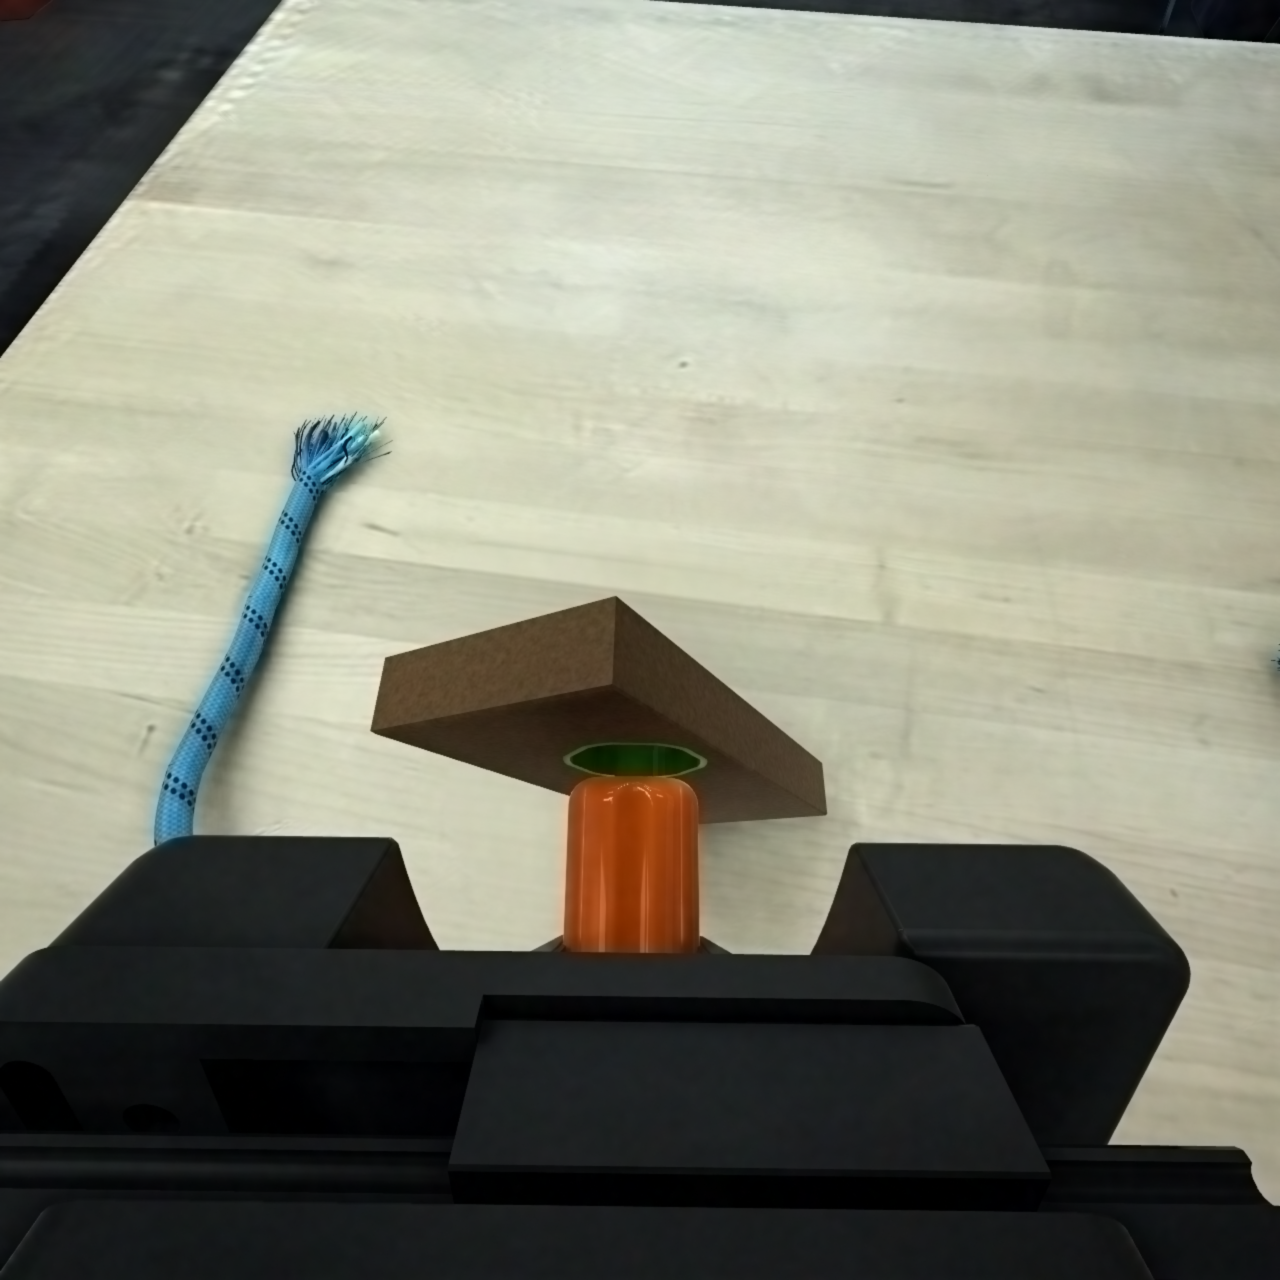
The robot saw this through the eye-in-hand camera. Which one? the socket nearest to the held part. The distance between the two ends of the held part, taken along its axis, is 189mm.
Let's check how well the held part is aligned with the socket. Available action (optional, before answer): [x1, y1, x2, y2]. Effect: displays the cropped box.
[500, 630, 890, 1020]
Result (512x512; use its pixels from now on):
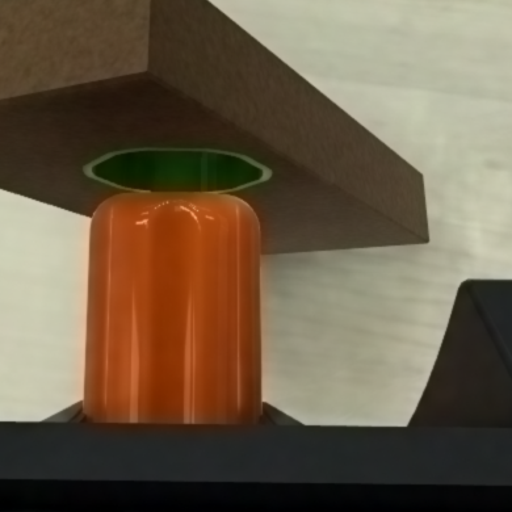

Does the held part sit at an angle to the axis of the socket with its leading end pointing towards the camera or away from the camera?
Towards

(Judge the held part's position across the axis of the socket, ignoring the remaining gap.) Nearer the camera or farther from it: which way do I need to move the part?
Farther from it.

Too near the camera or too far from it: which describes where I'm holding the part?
Too near the camera.

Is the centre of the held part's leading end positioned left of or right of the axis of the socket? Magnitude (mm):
Left, 0.3 mm
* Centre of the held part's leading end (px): (175, 193)
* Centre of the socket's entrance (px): (177, 173)
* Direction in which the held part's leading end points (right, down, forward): [0.01, -0.97, 0.25]
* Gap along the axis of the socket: 8.9 mm
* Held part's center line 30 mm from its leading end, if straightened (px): (170, 381)
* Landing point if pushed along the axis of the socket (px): (176, 144)
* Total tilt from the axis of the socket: 11°
